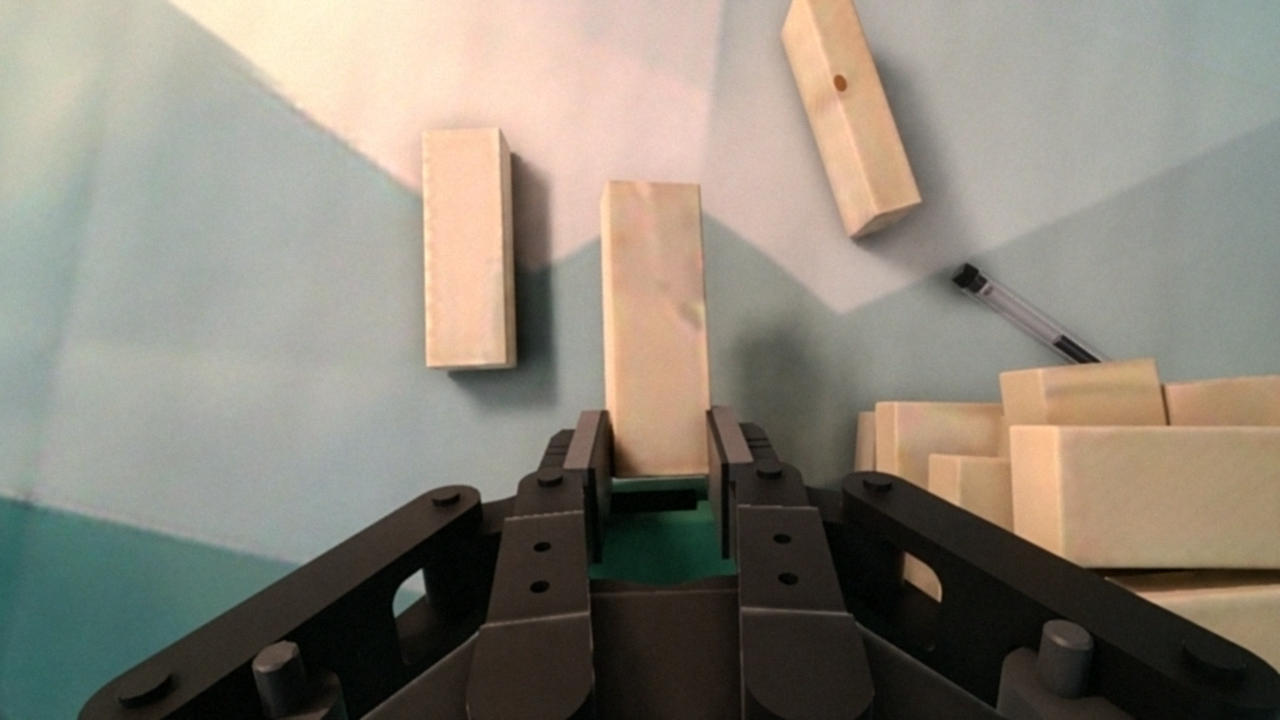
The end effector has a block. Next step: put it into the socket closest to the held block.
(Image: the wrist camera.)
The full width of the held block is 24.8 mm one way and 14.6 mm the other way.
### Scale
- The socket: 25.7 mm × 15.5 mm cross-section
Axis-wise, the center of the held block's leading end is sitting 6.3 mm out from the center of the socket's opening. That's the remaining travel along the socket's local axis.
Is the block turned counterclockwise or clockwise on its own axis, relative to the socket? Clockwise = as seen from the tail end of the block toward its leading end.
Counterclockwise
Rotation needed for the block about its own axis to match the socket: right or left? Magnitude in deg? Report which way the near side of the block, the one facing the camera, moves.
11 degrees left
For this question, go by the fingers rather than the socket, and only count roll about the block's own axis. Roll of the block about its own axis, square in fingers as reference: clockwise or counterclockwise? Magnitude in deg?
11 degrees counterclockwise
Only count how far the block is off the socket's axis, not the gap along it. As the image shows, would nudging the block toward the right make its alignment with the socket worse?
Yes
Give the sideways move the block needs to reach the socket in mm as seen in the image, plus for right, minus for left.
-4 mm
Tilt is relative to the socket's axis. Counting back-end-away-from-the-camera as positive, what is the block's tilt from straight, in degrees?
14 degrees
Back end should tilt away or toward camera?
toward
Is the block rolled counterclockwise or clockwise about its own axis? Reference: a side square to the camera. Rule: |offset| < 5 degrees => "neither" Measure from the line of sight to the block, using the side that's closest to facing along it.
Counterclockwise
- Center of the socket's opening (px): (646, 501)
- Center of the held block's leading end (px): (659, 475)
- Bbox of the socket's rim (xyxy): [593, 488, 700, 514]
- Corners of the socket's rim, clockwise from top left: (598, 492), (695, 488), (700, 510), (593, 514)
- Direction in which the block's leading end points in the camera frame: [0.04, 0.99, -0.13]
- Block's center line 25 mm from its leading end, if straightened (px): (655, 378)
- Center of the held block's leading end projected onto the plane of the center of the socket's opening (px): (661, 499)
